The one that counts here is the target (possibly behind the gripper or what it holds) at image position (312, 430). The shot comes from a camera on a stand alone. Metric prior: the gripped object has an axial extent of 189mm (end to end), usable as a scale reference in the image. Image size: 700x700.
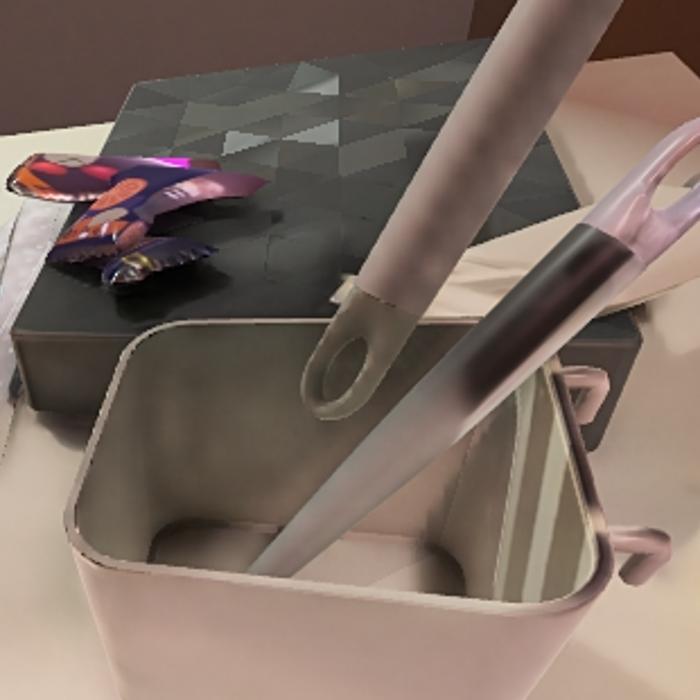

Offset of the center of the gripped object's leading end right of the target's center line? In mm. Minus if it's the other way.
0.4
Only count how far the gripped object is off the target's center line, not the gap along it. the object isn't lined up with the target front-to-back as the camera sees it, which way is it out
back, away from the camera
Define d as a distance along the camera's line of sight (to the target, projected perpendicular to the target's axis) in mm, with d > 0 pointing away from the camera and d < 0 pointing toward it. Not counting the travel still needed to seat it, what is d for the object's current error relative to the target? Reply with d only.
1.1
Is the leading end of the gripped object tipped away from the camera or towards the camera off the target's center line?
Towards
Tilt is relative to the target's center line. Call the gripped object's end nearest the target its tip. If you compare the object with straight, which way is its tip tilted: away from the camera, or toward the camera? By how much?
Toward the camera, 27 degrees
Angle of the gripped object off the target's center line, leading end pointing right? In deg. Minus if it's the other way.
-24
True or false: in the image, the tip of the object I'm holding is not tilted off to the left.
False
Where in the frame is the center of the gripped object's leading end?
(316, 416)
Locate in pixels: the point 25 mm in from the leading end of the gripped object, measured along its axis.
(387, 298)
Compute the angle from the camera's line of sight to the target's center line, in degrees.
46
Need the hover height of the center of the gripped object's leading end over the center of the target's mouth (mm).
3.0
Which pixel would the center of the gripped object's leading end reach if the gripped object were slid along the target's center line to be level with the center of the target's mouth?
(315, 427)
